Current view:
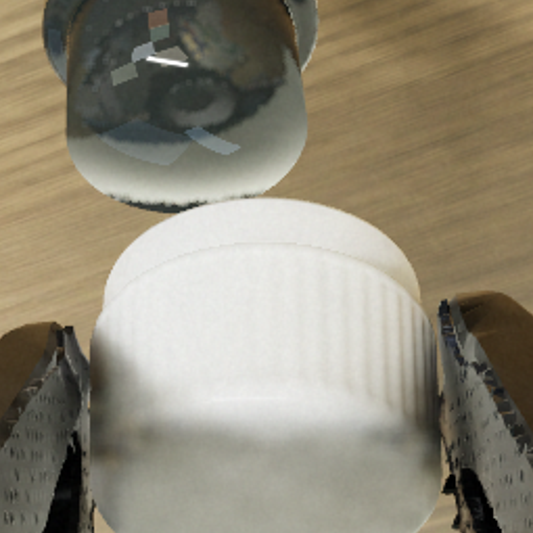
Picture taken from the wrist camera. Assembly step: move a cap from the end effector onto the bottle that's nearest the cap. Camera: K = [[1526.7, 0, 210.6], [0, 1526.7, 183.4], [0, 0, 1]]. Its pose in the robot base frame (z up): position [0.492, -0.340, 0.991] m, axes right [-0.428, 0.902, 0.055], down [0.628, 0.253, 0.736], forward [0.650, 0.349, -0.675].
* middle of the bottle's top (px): (187, 134)
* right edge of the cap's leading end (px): (419, 297)
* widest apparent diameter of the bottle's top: 244 px
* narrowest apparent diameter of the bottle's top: 168 px
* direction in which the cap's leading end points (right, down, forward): [0.01, -0.72, 0.69]
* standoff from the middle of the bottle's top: 20 mm
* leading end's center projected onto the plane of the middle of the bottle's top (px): (246, 148)
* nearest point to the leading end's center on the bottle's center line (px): (196, 289)
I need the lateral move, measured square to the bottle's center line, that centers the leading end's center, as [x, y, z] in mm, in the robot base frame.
[0.5, -6.4, 0.0]
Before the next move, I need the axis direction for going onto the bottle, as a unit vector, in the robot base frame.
[0.00, 0.00, -1.00]
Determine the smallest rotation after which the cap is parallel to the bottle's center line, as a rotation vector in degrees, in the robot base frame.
[-4, 0, 0]
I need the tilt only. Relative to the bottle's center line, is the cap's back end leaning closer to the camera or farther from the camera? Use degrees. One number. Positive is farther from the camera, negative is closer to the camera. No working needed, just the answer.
-1
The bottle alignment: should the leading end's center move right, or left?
left
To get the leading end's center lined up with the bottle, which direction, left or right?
left
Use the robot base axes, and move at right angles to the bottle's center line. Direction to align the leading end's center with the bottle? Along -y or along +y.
-y
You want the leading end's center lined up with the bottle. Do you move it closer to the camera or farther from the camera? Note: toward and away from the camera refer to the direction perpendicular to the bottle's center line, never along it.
closer
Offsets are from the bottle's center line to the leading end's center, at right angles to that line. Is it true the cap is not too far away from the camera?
No
